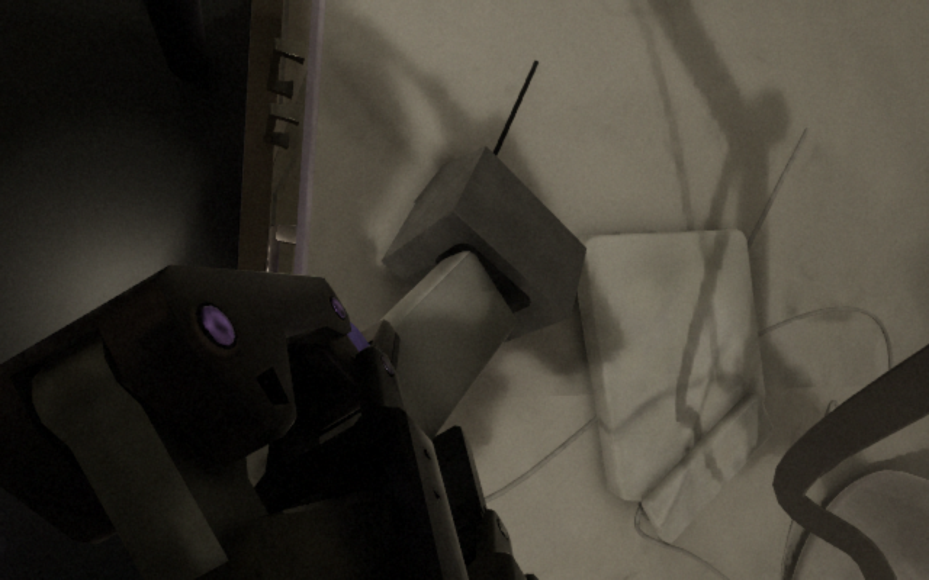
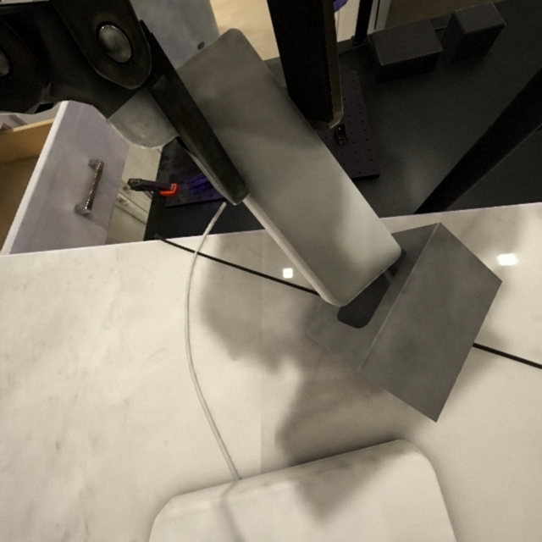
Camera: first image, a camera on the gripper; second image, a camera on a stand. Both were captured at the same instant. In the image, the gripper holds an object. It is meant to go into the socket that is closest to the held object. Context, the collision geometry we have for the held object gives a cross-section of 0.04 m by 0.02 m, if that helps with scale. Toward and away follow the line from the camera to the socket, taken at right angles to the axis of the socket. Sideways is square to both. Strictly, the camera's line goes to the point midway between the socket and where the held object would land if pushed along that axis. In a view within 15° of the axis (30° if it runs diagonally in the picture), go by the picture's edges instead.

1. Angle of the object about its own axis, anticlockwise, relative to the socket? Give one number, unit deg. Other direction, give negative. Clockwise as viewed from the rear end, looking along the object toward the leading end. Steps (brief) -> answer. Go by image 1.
Across its leading end, its midline runs from (459, 253) to (504, 323)
Matched to the socket, that would run from (456, 254) to (508, 322)
So it's rolled about 7° clockwise
Answer: -7

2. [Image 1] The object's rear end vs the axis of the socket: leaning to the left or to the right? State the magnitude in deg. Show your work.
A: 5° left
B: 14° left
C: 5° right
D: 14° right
Leading end at (482, 288)
50 mm back along its center line: (416, 364)
If it were straight, that would be at (444, 387)
The difference has a component of 33.7 px to the left
At about 2.75 px/mm, that's 33.7 / 2.75 = 12.3 mm
Its rear end leans asin(12.3 / 50) = 14° that way, so its leading end points to the right
Answer: B

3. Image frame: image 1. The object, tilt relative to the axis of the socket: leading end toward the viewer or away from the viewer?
away

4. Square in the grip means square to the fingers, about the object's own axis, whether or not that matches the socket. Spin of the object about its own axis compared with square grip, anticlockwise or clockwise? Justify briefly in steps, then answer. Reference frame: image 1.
Across its leading end, its midline runs from (459, 253) to (504, 323)
Square in the fingers, that would run from (460, 252) to (503, 323)
So it's rolled about 2° anticlockwise
Answer: anticlockwise

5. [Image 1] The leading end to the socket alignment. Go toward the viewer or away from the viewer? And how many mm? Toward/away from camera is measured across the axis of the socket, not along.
away, 1.7 mm

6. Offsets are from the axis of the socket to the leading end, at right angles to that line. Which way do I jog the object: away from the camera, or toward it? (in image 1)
away
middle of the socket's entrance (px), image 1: (483, 281)
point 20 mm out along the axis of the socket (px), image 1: (469, 316)
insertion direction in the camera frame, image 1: [0.30, -0.72, 0.62]
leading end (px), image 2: (364, 280)
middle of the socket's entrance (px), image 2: (369, 286)
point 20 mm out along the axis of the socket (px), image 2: (338, 263)
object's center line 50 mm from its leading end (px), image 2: (298, 196)
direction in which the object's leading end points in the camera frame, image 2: [0.64, 0.76, 0.11]
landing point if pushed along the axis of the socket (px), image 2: (371, 286)
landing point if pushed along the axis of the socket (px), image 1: (486, 280)
